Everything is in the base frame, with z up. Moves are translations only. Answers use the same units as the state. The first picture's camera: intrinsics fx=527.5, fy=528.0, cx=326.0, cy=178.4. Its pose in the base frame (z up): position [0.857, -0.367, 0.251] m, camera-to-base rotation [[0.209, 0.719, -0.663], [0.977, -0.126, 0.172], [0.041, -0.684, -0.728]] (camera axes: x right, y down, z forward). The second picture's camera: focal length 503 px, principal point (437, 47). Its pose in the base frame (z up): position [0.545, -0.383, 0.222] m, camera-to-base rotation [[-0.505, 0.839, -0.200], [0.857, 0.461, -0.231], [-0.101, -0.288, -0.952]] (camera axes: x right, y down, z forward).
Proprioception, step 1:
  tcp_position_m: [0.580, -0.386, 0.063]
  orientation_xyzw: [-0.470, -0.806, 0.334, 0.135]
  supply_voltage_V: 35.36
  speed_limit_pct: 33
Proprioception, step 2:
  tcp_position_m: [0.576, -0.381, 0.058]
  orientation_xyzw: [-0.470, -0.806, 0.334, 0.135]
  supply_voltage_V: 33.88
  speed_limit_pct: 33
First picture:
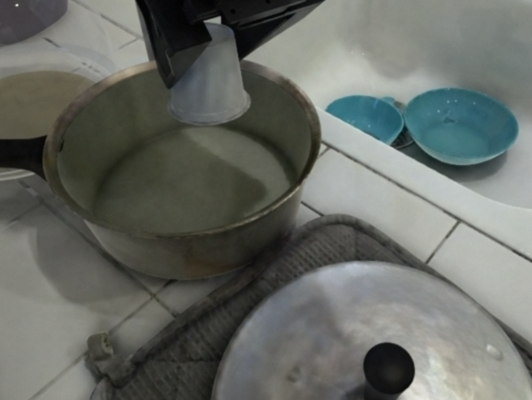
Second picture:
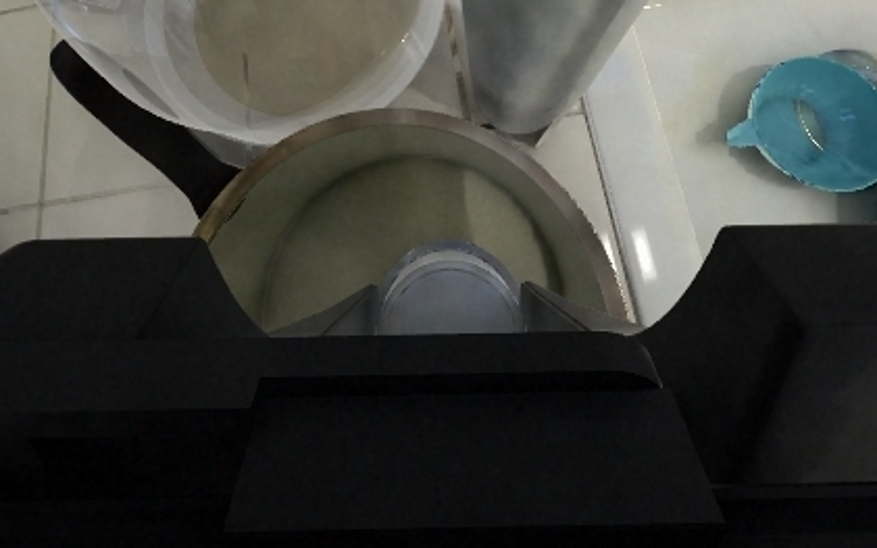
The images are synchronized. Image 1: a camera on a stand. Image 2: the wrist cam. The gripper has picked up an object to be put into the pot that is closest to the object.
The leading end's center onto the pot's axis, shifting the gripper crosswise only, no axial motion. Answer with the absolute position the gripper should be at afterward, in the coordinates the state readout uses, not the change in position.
[0.595, -0.396, 0.058]
